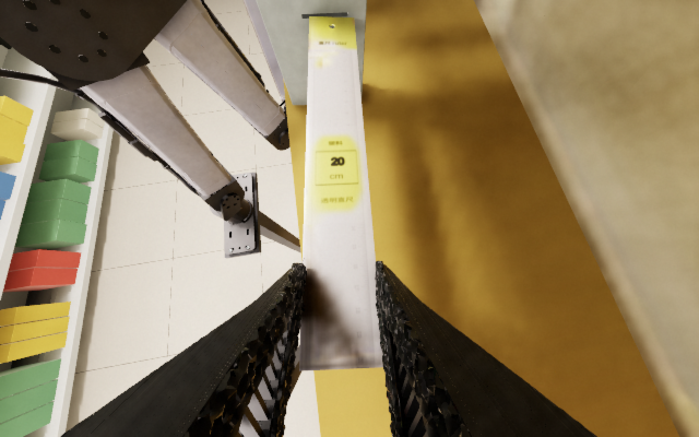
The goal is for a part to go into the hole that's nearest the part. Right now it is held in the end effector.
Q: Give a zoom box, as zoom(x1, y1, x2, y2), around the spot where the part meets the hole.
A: zoom(250, 0, 420, 170)
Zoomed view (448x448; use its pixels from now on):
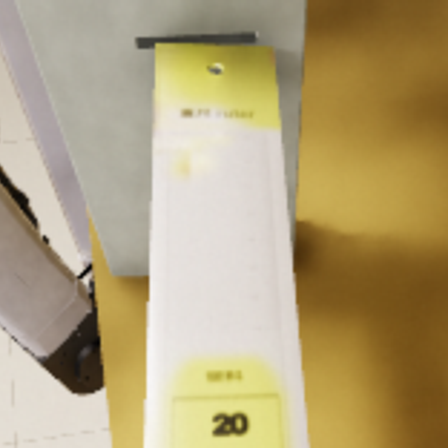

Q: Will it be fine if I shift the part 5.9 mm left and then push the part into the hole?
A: No. Tilt the part's rear end 4 degrees away from the camera, pivoting on its leading end. Roll it 3 degrees counterclockwise, as seen from its rear end. Then make that move, and push it straight in.

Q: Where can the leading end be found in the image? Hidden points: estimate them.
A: [215, 46]

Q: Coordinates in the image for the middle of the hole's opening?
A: [196, 40]

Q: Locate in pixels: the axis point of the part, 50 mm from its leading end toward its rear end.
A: [218, 154]

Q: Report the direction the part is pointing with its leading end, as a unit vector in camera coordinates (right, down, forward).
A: [-0.05, -0.94, 0.33]

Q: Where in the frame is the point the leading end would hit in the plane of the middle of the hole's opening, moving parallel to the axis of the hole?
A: [214, 40]

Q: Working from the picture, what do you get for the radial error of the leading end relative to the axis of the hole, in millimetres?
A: 5.9 mm
